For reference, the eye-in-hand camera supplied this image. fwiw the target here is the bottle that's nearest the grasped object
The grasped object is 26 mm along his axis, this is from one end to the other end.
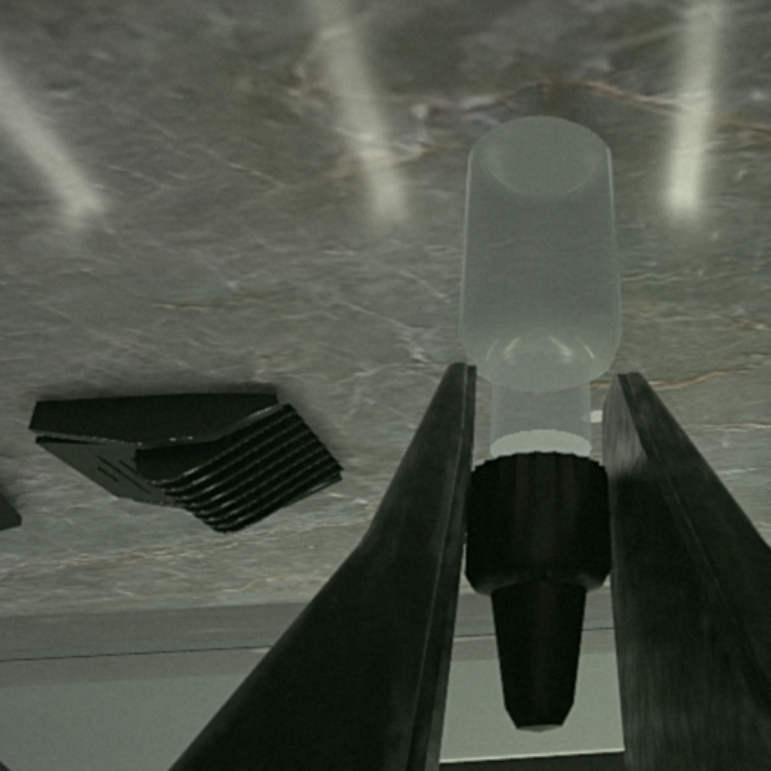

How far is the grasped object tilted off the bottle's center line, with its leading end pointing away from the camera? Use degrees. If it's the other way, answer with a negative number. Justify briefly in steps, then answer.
If it were straight, the grasped object would be seen about 69° from end-on
It's seen about 71° from end-on
Its back end leans 71 - 69 = 2° away from the camera, so its leading end points toward the camera
Final answer: -2
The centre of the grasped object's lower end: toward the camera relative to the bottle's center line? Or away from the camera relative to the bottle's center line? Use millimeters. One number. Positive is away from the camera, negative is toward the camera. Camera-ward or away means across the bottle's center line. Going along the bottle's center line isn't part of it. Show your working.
Leading end at (538, 475), bottle at (540, 450)
Gap along the axis ≈ 4.3 mm
Pushed straight on, it lands at (538, 439)
Its miss has a component of 10.9 px toward the camera
Scale that way ≈ 3.37 px/mm
Offset = 10.9 / 3.37 = 3.2 mm
Final answer: -3.2
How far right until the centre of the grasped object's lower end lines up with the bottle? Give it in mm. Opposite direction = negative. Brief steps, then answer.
Leading end at (538, 475), bottle at (540, 450)
Gap along the axis ≈ 4.3 mm
Pushed straight on, it lands at (538, 439)
Its miss has a component of 2.0 px left
Scale that way ≈ 8.83 px/mm
Offset = 2.0 / 8.83 = 0.2 mm
Final answer: 0.2
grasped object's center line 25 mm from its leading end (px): (539, 722)
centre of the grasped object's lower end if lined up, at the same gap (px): (540, 485)
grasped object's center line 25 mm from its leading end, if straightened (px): (537, 721)
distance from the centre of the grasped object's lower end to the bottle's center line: 3.2 mm
